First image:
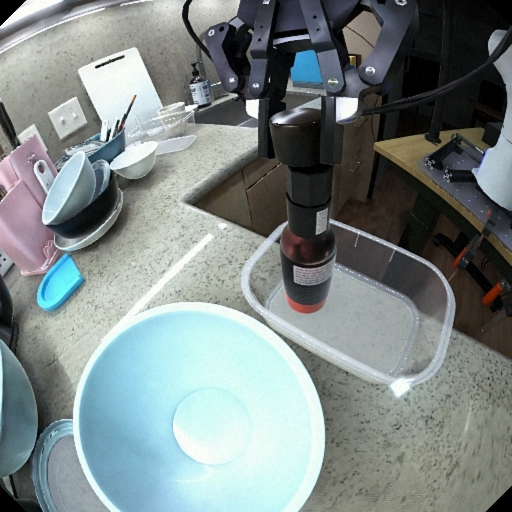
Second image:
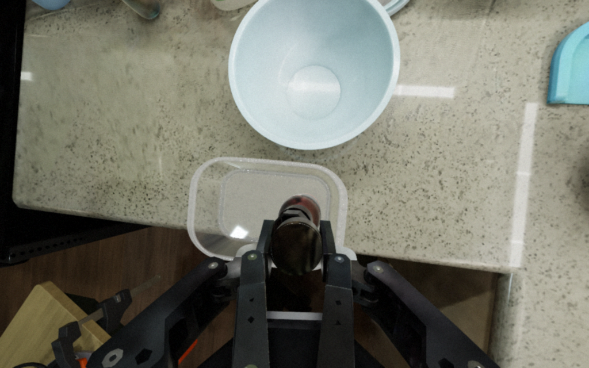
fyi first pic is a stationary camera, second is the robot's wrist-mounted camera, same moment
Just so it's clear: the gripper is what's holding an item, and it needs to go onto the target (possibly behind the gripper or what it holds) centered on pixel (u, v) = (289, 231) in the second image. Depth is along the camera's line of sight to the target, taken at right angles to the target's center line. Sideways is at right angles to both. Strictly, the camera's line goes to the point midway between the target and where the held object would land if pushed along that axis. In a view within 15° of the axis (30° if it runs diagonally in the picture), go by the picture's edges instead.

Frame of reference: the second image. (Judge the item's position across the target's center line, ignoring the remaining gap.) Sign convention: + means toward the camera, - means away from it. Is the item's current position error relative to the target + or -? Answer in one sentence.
The error is -.

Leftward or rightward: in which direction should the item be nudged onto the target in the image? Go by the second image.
Leftward

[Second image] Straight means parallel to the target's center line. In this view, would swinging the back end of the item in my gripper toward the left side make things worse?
No

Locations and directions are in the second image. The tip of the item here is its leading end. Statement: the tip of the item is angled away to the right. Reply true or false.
false

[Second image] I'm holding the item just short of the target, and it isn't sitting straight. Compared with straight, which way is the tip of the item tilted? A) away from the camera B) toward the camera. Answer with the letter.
A

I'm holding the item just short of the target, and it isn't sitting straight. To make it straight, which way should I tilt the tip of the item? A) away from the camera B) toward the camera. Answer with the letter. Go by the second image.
B

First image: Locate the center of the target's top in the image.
(309,163)

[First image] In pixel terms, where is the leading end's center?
(303,153)

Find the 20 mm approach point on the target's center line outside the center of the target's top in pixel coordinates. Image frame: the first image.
(308,133)

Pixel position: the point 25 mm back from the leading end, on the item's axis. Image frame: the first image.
(297,116)

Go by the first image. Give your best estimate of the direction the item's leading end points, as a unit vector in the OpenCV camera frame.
[0.22, 0.63, 0.75]

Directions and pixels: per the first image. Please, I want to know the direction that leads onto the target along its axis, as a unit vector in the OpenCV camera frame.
[0.13, 0.63, 0.76]

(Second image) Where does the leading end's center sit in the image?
(297,240)

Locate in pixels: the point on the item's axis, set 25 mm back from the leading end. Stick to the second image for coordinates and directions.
(296,249)

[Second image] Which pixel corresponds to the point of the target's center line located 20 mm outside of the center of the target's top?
(285,238)

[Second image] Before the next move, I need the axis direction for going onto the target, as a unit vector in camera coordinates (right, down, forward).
[0.12, -0.01, 0.99]

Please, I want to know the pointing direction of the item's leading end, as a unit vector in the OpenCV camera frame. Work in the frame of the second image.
[0.04, 0.03, 1.00]

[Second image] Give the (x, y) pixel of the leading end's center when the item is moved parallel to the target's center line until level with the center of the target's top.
(298,239)

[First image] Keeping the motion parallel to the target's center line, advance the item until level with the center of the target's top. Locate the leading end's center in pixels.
(303,158)

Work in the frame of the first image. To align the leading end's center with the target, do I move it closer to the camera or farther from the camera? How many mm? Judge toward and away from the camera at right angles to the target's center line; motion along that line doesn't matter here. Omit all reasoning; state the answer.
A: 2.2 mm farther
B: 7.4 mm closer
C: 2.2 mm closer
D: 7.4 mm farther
B
